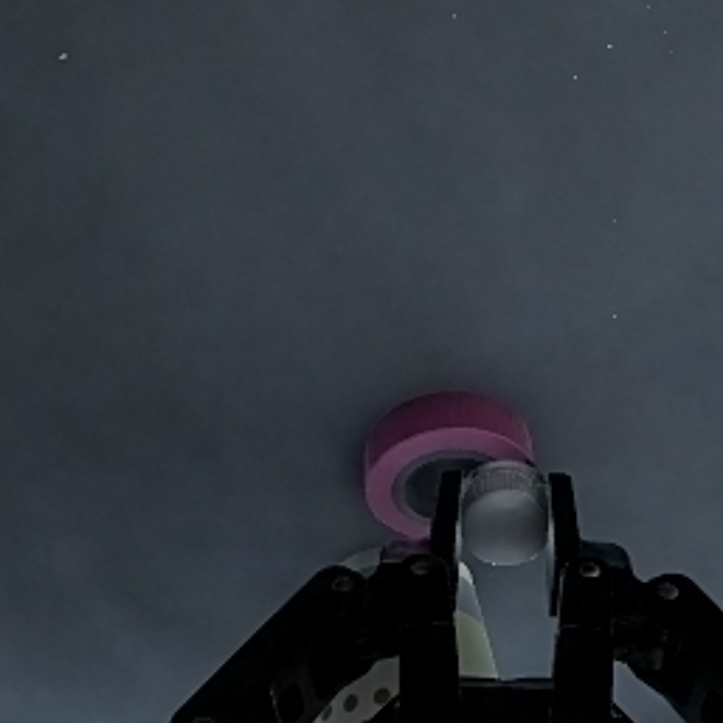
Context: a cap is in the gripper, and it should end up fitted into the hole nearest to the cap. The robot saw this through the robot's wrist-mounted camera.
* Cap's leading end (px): (505, 499)
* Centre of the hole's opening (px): (451, 490)
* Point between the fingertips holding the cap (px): (505, 499)
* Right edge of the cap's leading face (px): (551, 496)
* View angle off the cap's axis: 31°
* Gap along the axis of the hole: 0.0052 m
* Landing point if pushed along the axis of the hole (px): (503, 486)
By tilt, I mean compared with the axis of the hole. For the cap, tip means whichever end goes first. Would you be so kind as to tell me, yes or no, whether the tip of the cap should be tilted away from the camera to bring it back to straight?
No
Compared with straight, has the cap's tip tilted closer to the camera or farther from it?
Farther from the camera.
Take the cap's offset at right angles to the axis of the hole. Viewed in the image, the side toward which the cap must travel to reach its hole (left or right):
Left
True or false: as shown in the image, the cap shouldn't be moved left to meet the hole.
False
